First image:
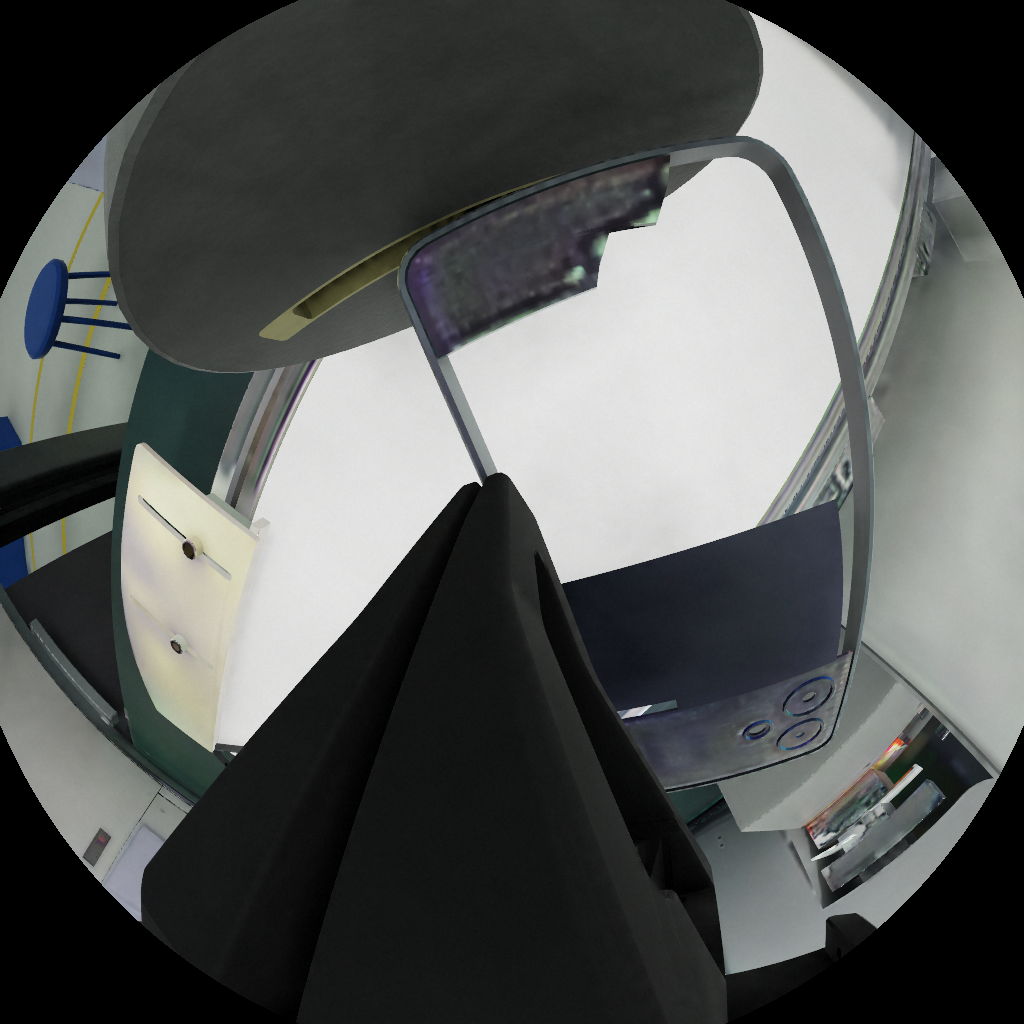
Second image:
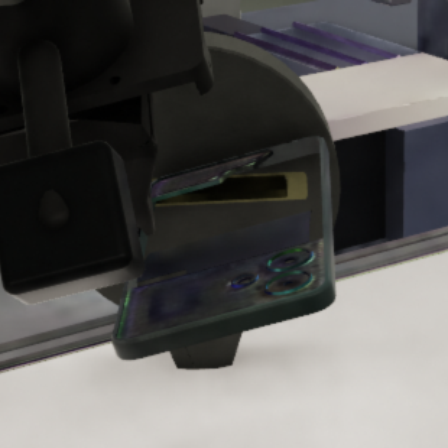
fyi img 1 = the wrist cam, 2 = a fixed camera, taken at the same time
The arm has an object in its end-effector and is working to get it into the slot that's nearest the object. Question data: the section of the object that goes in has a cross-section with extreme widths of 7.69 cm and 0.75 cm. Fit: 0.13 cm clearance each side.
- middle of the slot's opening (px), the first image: (471, 219)
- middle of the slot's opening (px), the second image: (193, 190)
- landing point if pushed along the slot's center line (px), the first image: (569, 155)

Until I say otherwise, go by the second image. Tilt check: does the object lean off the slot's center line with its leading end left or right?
right

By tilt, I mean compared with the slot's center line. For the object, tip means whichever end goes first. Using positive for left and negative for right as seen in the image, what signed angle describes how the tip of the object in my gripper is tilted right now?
-3°

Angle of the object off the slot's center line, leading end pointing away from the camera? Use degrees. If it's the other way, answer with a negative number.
0
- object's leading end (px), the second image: (238, 163)
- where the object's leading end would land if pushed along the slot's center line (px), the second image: (238, 160)

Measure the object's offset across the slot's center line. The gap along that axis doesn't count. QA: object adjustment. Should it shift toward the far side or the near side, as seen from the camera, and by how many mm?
Far side, 12.8 mm

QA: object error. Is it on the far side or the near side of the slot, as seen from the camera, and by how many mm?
Near side, 12.8 mm
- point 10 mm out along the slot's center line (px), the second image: (193, 198)
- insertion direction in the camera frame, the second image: [-0.07, -0.41, 0.91]
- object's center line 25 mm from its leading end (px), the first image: (641, 294)
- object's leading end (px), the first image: (581, 173)

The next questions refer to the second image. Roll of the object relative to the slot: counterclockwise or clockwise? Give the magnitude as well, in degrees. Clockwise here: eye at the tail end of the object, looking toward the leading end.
14° counterclockwise

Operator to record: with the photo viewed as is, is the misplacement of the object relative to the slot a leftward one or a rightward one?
Rightward
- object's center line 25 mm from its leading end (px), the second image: (236, 182)
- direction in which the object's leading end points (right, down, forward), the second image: [-0.02, -0.40, 0.92]
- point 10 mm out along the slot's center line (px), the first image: (493, 257)

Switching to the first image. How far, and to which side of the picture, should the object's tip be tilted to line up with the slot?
3° to the left

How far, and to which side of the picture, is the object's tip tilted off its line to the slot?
3° to the right

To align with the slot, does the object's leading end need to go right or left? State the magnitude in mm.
22.2 mm left

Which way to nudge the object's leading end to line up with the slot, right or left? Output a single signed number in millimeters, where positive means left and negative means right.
22.2
